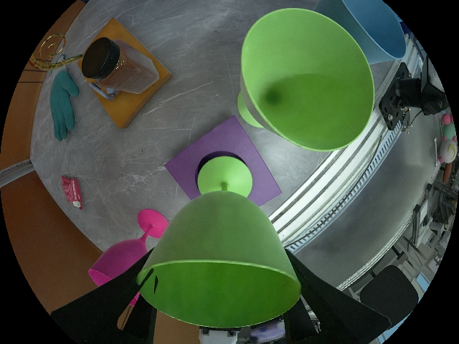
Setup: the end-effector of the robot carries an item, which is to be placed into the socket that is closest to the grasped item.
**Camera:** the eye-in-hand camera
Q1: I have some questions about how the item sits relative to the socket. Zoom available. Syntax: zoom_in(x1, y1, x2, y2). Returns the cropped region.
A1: zoom_in(140, 110, 360, 330)
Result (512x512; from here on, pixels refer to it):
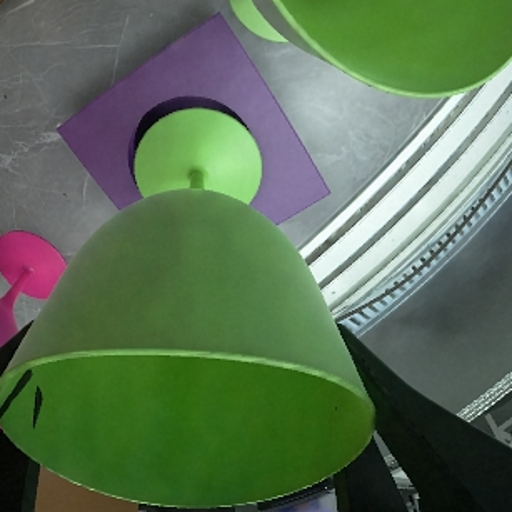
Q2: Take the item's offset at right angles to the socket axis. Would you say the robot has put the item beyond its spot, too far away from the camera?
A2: Yes
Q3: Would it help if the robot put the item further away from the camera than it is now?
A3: No
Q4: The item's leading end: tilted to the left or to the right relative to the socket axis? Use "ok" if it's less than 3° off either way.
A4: ok
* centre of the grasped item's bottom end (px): [197, 170]
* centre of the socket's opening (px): [191, 160]
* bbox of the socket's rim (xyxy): [127, 96, 256, 216]
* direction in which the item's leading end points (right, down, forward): [0.00, -0.32, 0.95]
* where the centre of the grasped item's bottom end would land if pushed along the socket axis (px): [198, 169]
